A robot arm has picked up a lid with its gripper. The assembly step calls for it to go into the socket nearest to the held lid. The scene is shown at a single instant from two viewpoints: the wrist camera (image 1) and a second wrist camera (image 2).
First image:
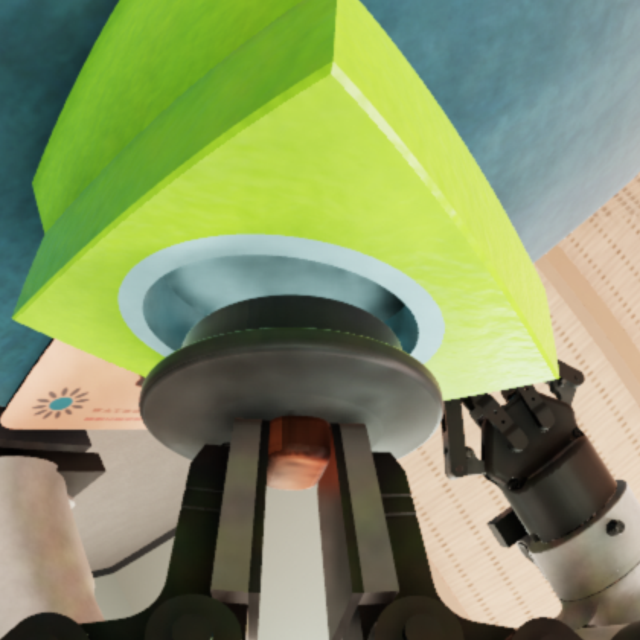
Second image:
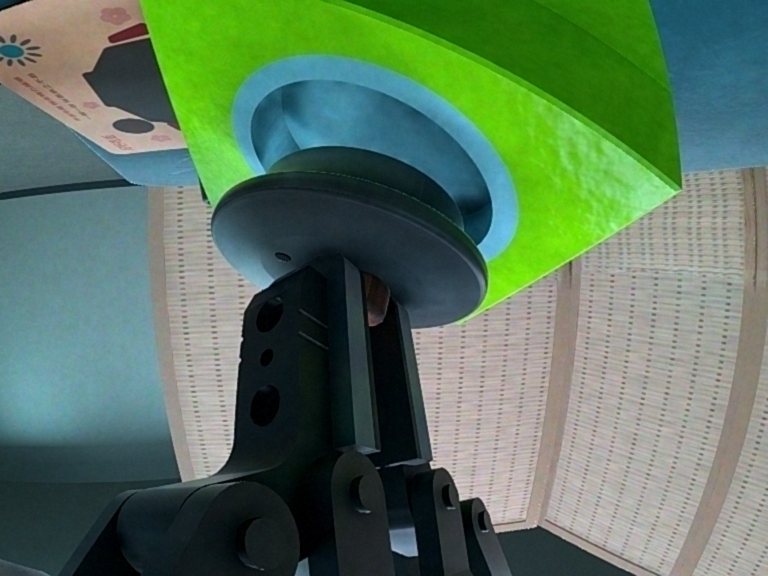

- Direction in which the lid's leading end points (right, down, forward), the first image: [0.01, -0.82, 0.58]
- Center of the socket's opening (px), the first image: [278, 336]
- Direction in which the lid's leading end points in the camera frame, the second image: [0.21, -0.89, 0.40]
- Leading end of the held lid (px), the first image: [291, 366]
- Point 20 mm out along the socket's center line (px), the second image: [325, 255]
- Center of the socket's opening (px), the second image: [363, 186]
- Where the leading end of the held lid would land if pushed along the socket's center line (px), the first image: [294, 337]
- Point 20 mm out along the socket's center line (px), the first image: [269, 421]

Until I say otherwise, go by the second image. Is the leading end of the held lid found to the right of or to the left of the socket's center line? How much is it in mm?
3 mm right

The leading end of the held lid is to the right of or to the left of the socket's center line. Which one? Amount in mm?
3 mm right
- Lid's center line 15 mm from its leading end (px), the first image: [291, 428]

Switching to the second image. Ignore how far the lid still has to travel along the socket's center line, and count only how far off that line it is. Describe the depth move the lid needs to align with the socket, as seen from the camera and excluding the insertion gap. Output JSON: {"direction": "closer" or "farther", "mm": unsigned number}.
{"direction": "closer", "mm": 2}

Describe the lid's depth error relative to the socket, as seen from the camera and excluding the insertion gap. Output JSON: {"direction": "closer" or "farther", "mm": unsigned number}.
{"direction": "farther", "mm": 2}

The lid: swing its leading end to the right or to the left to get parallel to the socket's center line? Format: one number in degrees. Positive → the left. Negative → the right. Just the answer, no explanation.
-9.6
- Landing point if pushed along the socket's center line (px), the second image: [371, 195]

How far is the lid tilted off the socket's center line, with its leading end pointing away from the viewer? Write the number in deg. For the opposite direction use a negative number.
5.7

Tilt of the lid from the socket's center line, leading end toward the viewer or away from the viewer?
Away
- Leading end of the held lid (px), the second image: [359, 218]
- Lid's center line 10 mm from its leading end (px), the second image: [349, 254]

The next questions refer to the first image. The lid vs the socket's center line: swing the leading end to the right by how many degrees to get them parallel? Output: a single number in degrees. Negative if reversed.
4.1

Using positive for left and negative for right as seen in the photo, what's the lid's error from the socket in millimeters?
-4 mm
